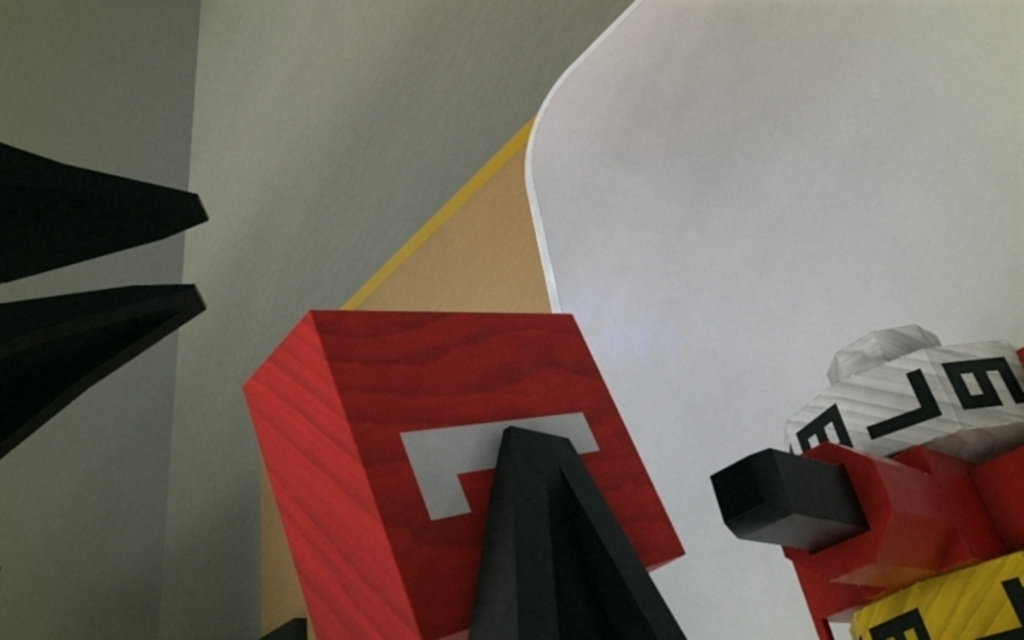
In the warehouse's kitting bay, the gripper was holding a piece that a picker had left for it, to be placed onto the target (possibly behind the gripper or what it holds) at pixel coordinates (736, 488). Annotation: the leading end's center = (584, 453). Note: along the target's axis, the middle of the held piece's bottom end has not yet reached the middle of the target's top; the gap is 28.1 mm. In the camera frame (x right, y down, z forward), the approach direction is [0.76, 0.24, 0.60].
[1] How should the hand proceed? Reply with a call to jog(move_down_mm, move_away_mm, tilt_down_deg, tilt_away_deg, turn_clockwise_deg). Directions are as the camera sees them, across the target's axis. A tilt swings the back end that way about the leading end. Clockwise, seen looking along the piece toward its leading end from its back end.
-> jog(0.5, -8.0, -14, 8, 6)
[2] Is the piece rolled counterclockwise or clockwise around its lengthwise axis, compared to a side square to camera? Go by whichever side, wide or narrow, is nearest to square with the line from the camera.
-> counterclockwise
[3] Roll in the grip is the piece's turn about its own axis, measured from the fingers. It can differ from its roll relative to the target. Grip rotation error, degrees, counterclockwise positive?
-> +5°
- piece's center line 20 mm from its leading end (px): (493, 469)
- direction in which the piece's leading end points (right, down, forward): [0.70, 0.00, 0.72]
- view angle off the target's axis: 37°
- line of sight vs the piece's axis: 40°
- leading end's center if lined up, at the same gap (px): (621, 465)
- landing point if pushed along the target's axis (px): (699, 478)
